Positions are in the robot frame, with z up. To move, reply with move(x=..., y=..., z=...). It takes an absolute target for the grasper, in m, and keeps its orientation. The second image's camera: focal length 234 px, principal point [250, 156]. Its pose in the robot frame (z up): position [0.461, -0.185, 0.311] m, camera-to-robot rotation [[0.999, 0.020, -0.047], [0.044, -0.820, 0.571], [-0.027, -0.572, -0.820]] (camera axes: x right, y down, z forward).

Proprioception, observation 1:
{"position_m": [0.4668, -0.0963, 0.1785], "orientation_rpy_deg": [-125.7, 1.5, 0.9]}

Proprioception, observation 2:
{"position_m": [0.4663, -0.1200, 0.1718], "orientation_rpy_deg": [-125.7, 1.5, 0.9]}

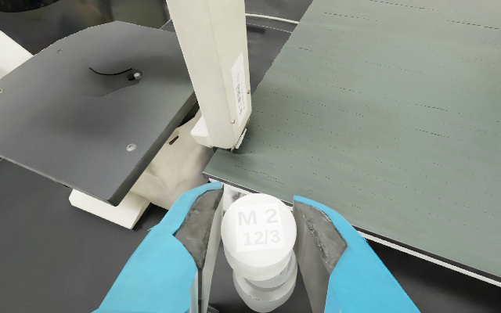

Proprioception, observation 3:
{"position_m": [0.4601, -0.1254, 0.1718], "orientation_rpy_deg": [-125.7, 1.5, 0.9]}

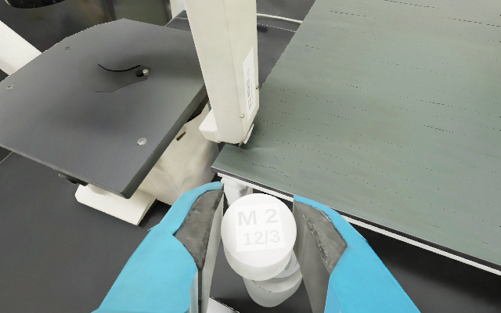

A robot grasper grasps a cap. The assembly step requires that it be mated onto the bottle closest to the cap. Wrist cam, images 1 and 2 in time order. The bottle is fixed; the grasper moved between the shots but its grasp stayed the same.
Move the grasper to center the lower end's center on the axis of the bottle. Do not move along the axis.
move(x=0.4716, y=-0.1260, z=0.1718)
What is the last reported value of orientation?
[-125.7, 1.5, 0.9]
